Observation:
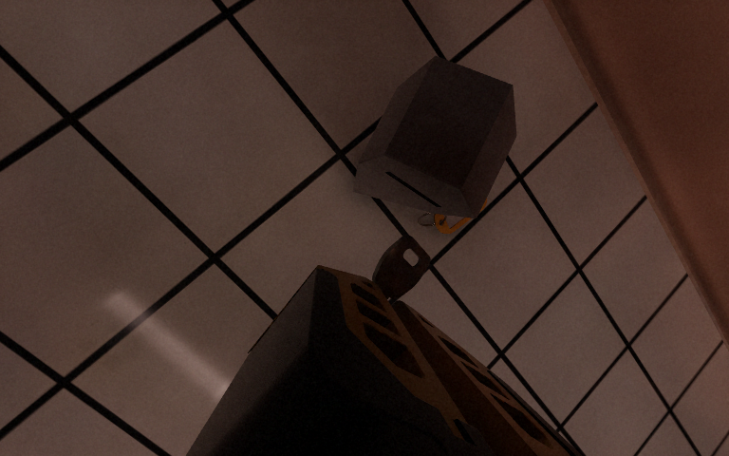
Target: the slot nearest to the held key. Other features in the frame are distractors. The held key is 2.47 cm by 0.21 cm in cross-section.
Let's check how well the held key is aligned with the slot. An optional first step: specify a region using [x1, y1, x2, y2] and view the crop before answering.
[340, 160, 560, 380]
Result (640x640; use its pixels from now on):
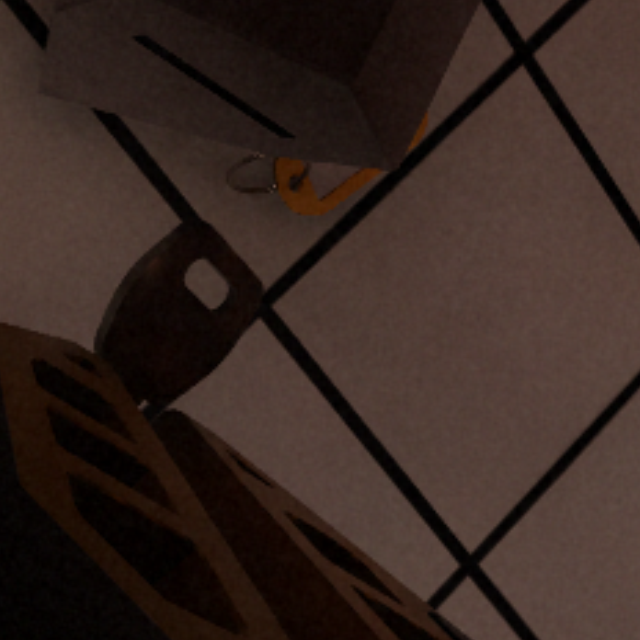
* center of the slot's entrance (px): [217, 89]
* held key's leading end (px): [234, 251]
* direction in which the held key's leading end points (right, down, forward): [0.64, -0.76, 0.06]
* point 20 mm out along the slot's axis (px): [147, 226]
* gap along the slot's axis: 17.4 mm
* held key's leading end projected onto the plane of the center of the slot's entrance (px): [290, 138]
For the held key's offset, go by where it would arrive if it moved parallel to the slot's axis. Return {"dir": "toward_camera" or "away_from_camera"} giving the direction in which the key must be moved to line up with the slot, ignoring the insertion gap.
{"dir": "toward_camera"}
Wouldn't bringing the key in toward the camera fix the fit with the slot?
Yes
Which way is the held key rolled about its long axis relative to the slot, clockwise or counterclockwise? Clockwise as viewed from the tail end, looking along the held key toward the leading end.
clockwise
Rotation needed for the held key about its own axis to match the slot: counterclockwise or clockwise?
counterclockwise
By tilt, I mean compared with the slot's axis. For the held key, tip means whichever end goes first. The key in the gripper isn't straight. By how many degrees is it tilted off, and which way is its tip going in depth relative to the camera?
3°, tip away from the camera
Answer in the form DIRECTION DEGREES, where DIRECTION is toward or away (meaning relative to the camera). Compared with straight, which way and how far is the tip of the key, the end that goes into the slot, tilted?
away 3
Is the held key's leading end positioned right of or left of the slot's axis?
right
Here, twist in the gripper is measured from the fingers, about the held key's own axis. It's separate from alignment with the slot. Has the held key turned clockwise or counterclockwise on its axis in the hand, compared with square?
clockwise
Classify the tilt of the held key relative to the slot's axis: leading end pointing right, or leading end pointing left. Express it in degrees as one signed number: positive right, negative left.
13
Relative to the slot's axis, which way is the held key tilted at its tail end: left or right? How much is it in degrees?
13° left
